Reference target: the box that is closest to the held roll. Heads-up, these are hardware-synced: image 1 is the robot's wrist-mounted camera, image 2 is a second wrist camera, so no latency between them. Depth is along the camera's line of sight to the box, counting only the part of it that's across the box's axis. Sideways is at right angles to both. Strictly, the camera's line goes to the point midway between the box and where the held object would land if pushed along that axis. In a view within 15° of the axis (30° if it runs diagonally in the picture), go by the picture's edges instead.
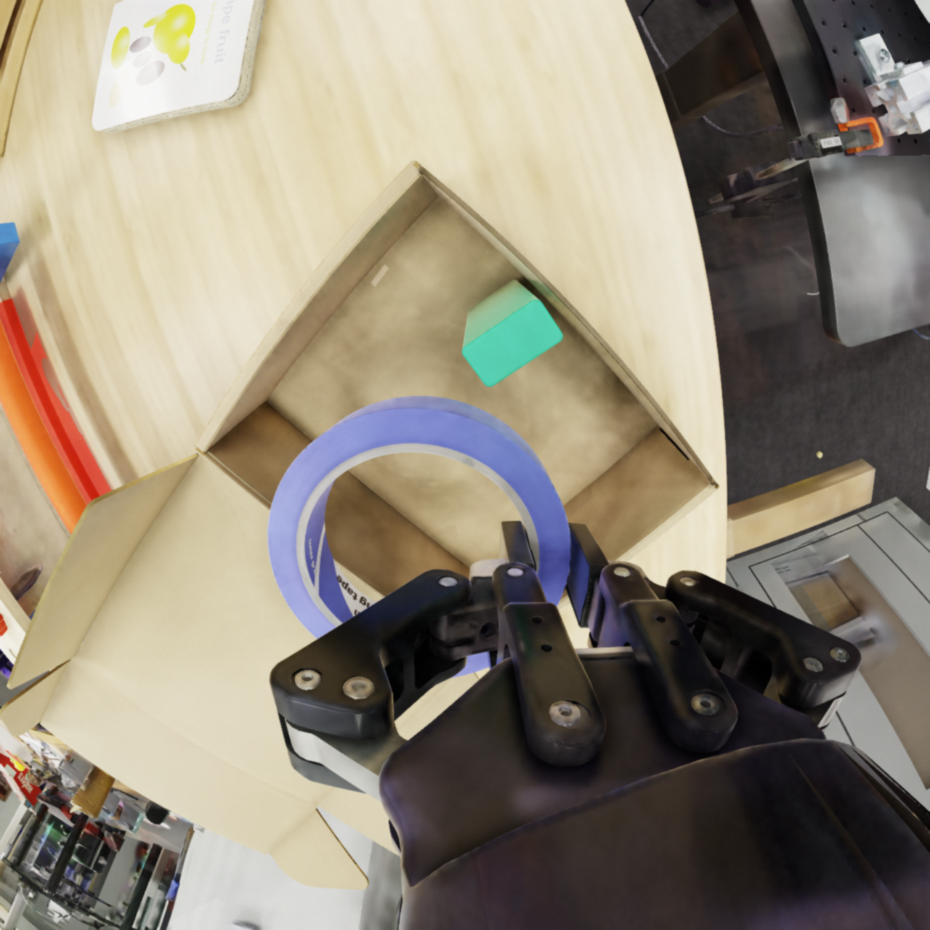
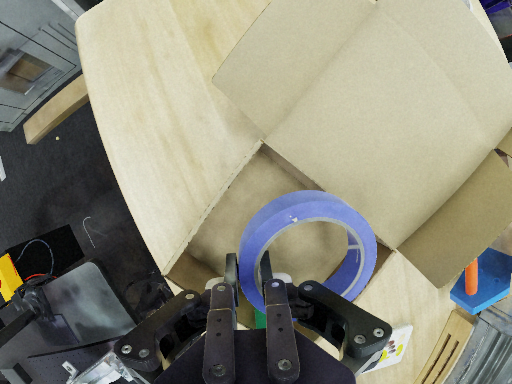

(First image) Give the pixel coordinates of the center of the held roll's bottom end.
[422, 532]

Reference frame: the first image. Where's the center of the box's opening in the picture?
[454, 467]

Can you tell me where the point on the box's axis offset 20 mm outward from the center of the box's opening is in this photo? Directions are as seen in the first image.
[451, 492]

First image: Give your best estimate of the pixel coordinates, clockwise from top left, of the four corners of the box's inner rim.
[423, 169], [713, 480], [475, 657], [202, 454]

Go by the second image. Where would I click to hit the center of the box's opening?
[287, 268]

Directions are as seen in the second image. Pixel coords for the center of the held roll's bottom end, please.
[303, 252]

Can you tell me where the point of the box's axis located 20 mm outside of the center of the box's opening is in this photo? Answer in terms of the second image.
[292, 278]

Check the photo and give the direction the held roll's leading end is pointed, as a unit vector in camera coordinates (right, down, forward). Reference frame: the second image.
[-0.05, -0.27, 0.96]

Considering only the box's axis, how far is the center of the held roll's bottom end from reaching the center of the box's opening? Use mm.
17 mm

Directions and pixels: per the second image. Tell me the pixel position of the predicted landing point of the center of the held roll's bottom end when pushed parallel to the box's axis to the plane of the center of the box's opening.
[299, 246]

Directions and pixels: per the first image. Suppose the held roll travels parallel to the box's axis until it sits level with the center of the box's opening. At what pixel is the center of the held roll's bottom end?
[426, 509]

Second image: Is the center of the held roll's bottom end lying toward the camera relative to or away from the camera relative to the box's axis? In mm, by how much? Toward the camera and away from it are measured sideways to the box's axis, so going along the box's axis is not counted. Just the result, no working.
13 mm toward

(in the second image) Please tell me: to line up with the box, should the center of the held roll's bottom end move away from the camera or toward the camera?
away

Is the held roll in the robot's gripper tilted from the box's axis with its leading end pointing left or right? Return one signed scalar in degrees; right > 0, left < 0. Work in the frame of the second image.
+4.8

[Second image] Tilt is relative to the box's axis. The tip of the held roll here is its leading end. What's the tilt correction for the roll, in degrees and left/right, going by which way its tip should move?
4.8° left

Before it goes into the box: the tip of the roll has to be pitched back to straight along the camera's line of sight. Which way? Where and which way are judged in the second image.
Away from the lens

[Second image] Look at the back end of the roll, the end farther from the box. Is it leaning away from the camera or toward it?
Away
